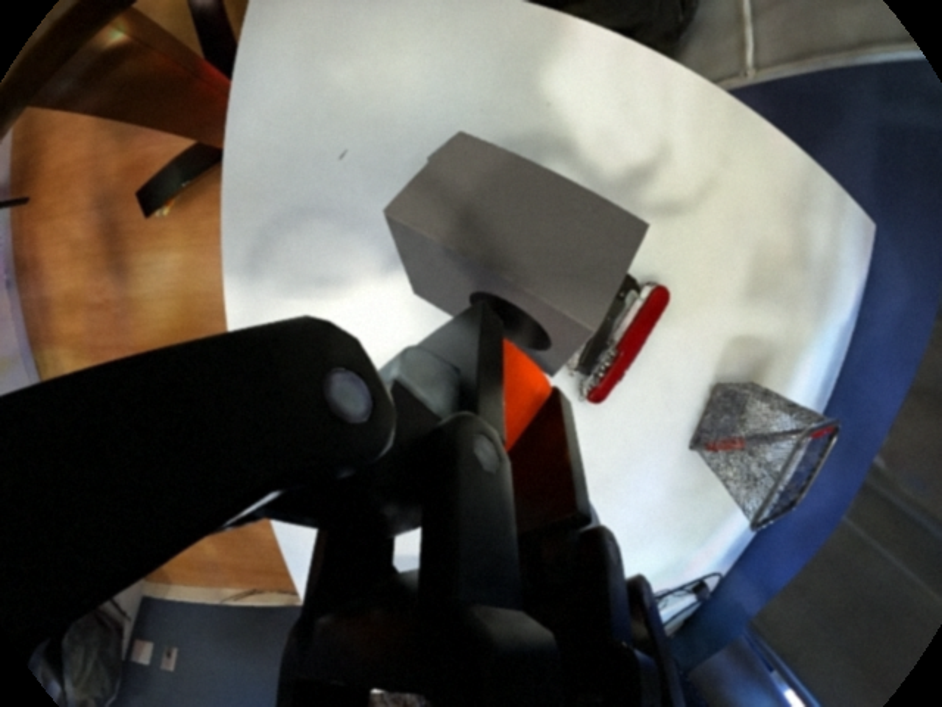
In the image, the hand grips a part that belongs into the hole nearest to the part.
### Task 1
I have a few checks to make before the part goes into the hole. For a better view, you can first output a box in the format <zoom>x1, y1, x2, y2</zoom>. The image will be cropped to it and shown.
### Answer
<zoom>440, 170, 680, 410</zoom>
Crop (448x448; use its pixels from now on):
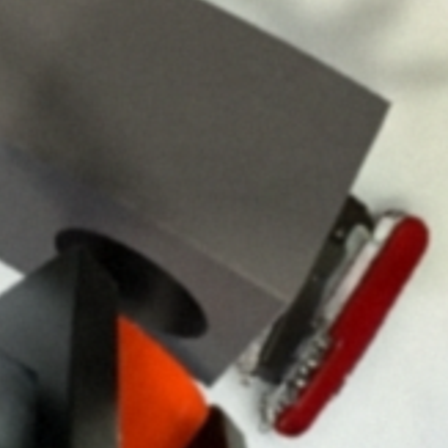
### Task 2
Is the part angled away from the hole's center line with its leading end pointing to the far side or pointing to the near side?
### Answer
far side
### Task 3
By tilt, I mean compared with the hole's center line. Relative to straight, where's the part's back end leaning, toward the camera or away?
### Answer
It's leaning toward the camera.
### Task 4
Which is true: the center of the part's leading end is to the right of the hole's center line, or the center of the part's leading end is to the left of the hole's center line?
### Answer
right
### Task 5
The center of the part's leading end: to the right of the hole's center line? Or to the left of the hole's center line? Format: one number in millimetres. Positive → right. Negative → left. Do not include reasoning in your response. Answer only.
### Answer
+4.9
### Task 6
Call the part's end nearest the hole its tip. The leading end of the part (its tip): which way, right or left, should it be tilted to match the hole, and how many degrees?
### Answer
Left, 4.8°
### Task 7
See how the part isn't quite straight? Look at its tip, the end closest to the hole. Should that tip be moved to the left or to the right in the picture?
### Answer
Left
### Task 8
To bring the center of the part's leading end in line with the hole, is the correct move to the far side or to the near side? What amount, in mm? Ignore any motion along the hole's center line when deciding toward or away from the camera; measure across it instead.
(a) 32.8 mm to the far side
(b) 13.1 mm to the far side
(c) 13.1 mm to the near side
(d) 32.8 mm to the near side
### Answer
b
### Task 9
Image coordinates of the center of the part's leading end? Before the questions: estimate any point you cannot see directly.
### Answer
(124,357)
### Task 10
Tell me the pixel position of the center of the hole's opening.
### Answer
(129,286)
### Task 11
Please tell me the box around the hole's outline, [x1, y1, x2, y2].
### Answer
[54, 228, 208, 338]
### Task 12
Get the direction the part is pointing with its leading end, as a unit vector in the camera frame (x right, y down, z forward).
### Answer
[0.61, -0.76, 0.24]
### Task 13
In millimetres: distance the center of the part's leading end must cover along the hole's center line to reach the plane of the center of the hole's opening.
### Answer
13.5 mm
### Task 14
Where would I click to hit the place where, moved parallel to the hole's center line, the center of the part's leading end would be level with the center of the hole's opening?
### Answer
(174,278)
